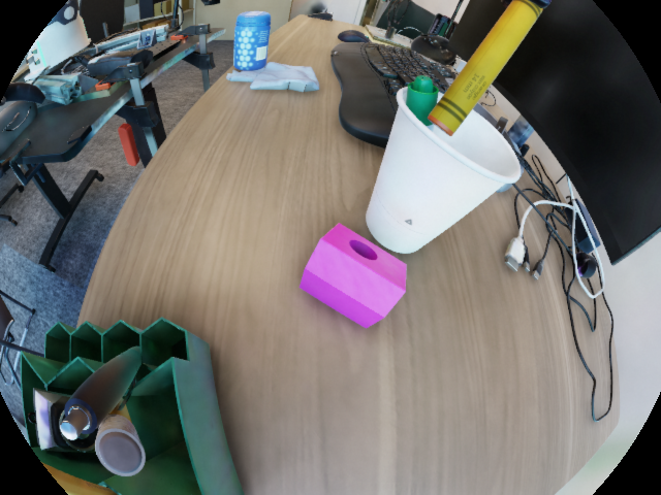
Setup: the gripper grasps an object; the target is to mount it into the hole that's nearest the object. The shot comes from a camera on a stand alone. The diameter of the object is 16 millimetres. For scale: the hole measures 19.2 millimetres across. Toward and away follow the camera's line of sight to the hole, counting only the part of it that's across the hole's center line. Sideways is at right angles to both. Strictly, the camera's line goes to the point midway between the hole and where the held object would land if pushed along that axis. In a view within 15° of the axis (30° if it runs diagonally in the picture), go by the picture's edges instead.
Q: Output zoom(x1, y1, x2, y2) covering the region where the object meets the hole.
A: zoom(290, 20, 570, 300)
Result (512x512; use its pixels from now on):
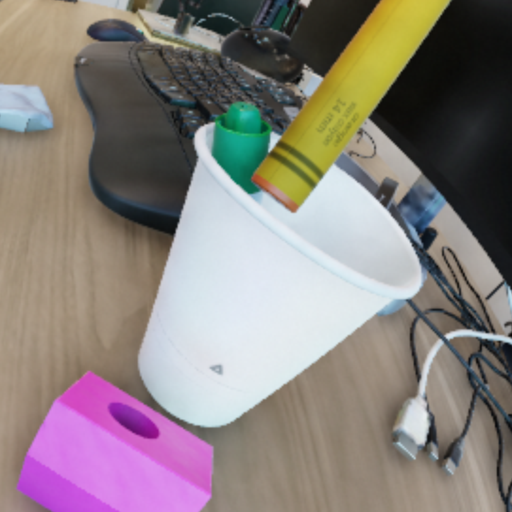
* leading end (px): [272, 197]
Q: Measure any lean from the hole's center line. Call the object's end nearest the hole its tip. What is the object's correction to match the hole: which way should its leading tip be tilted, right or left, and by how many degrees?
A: Right, 7 degrees
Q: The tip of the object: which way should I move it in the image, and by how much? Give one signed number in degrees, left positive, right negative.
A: -7°
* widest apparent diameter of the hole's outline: 60 px
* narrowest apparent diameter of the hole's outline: 22 px
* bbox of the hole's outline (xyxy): [107, 402, 159, 439]
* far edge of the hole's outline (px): [139, 411]
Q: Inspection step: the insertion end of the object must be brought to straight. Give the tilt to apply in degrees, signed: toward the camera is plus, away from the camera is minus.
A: 9°
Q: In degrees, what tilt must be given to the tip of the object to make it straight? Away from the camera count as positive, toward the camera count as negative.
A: -9°
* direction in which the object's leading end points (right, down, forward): [-0.49, 0.67, 0.56]
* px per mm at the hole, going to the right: 3.1
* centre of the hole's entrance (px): [134, 420]
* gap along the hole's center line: 81 mm
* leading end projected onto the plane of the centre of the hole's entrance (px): [134, 424]
